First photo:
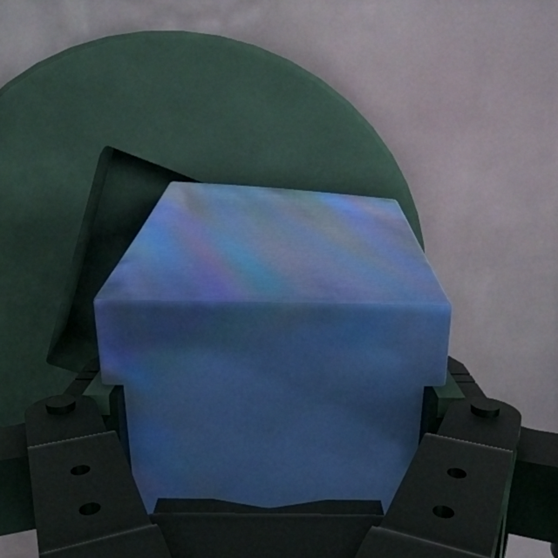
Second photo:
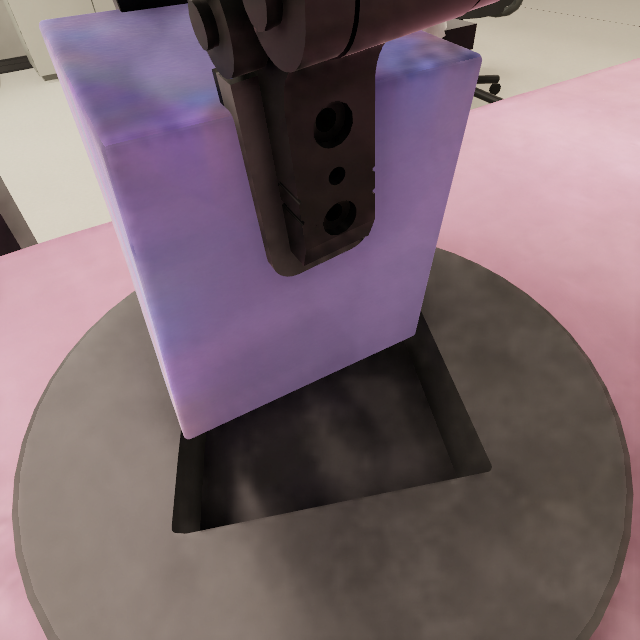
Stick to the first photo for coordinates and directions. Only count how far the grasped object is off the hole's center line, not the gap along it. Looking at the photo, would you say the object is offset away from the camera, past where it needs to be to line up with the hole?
No
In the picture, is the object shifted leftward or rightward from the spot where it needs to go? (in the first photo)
It's shifted rightward.
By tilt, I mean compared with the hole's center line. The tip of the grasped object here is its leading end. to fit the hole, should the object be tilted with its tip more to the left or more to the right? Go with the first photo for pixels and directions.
left
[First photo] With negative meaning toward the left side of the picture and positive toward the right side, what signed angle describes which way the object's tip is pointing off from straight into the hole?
+4°
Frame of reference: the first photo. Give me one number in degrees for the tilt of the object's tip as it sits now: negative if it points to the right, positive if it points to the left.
-4°
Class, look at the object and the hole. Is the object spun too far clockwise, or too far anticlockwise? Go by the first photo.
anticlockwise
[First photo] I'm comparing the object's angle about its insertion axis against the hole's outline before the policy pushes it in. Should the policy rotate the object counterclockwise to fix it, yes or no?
No.
